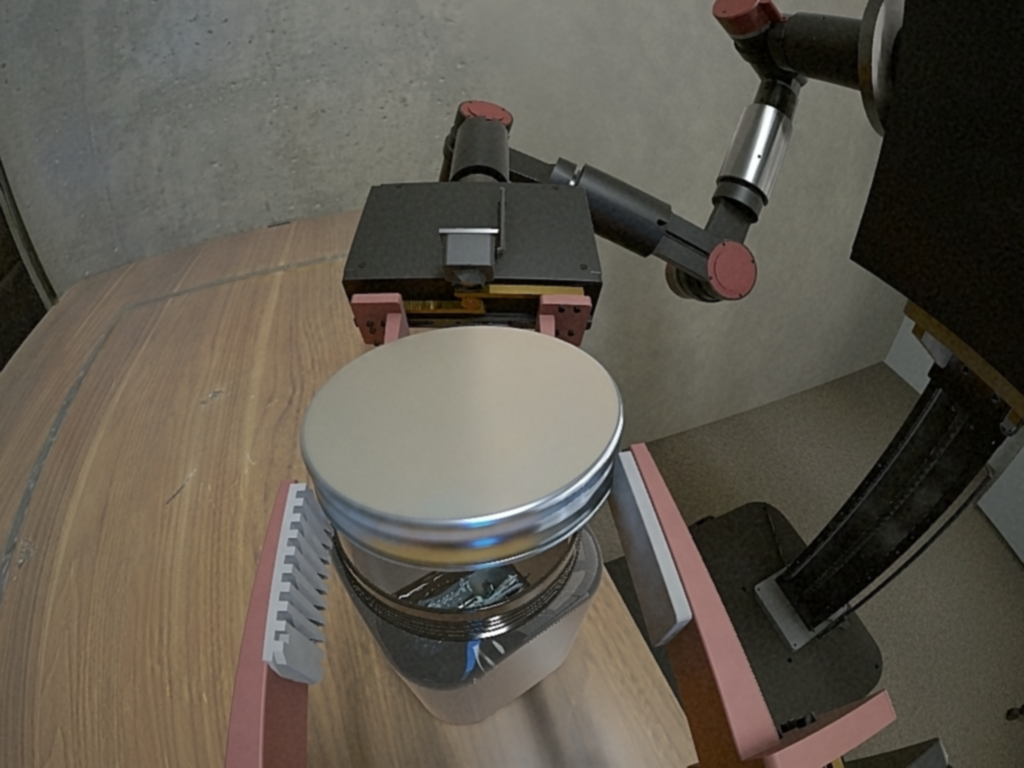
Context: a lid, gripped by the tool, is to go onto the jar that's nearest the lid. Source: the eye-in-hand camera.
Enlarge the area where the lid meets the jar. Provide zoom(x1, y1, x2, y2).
zoom(190, 198, 760, 768)
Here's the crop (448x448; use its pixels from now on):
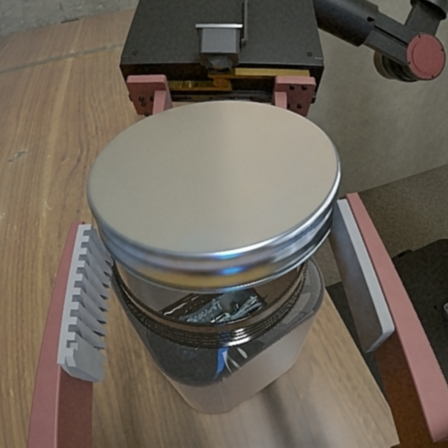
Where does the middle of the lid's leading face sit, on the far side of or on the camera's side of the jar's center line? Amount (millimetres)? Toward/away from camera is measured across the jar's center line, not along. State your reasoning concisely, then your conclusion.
Bottom at [215, 194], jar at [207, 232]
Gap along the axis ≈ 18.4 mm
Pushed straight on, it lands at [217, 226]
Its miss has a component of 4.9 px away from the camera
Scale that way ≈ 2.09 px/mm
Offset = 4.9 / 2.09 = 2.3 mm
Answer: far side, 2.3 mm
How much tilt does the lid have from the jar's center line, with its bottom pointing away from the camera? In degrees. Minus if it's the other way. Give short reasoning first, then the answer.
Bottom at [215, 194]
10 mm back along its center line: [212, 170]
If it were straight, that would be at [214, 173]
The difference has a component of 2.5 px away from the camera
At about 2.12 px/mm, that's 2.5 / 2.12 = 1.2 mm
Its top leans asin(1.2 / 10) = 7° that way, so its bottom points towards the camera
Answer: -7
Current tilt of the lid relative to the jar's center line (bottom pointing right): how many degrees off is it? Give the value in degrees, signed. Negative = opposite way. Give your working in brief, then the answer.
Bottom at [215, 194]
10 mm back along its center line: [212, 170]
If it were straight, that would be at [214, 173]
The difference has a component of 1.6 px left
At about 3.07 px/mm, that's 1.6 / 3.07 = 0.5 mm
Its top leans asin(0.5 / 10) = 3° that way, so its bottom points right
Answer: 3
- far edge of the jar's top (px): [203, 164]
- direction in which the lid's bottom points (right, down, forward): [0.04, 0.84, 0.55]
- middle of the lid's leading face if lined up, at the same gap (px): [204, 199]
